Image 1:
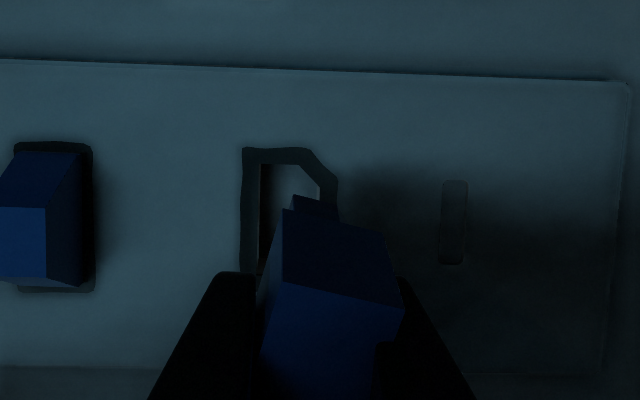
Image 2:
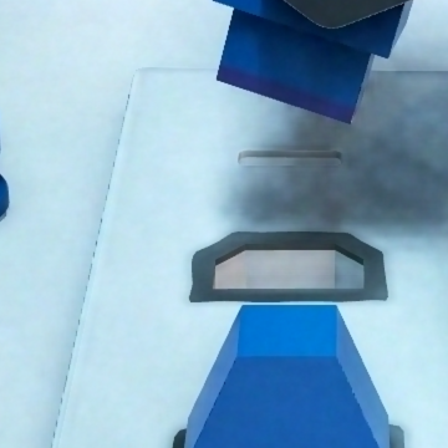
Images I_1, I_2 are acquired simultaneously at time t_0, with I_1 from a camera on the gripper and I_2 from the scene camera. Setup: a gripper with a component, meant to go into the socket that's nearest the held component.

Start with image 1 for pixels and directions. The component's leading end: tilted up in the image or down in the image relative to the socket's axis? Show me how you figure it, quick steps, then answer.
Leading end at (305,258)
20 mm back along its center line: (310,347)
If it were straight, that would be at (310,306)
The difference has a component of 42.7 px down in the image
At about 9.3 px/mm, that's 42.7 / 9.3 = 4.6 mm
Its tail end leans asin(4.6 / 20) = 13° that way, so its leading end points up in the image
=> Up
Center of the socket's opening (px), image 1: (288,221)
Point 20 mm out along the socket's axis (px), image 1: (288,250)
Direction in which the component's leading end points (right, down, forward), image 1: [-0.05, -0.39, 0.92]
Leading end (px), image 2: (291,89)
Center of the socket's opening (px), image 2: (290,265)
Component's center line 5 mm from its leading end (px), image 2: (301,52)
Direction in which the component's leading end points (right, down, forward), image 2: [-0.29, 0.86, 0.41]
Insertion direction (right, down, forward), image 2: [-0.07, 0.89, 0.46]
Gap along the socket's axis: 23.8 mm
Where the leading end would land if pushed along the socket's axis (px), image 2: (290,256)
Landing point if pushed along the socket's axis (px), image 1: (301,221)
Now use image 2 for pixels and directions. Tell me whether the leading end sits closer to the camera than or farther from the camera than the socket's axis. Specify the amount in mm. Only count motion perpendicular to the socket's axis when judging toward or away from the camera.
2.1 mm farther
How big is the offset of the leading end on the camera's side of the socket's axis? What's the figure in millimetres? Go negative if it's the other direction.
-2.1
